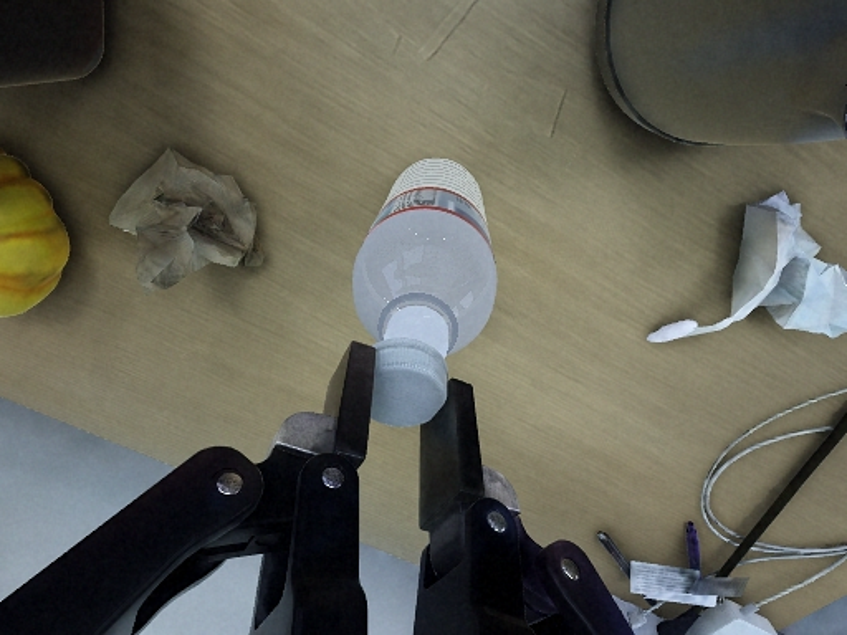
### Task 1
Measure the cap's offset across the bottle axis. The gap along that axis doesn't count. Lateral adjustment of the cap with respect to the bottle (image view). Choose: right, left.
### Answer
Right
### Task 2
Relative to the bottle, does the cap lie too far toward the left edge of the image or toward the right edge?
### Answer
It lies too far toward the left edge.
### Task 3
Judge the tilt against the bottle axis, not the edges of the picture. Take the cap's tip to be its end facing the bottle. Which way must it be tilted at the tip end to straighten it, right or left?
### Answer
right
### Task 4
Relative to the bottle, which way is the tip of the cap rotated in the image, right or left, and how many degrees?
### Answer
Left, 5 degrees
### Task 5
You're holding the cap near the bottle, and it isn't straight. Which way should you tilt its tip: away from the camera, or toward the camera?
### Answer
away
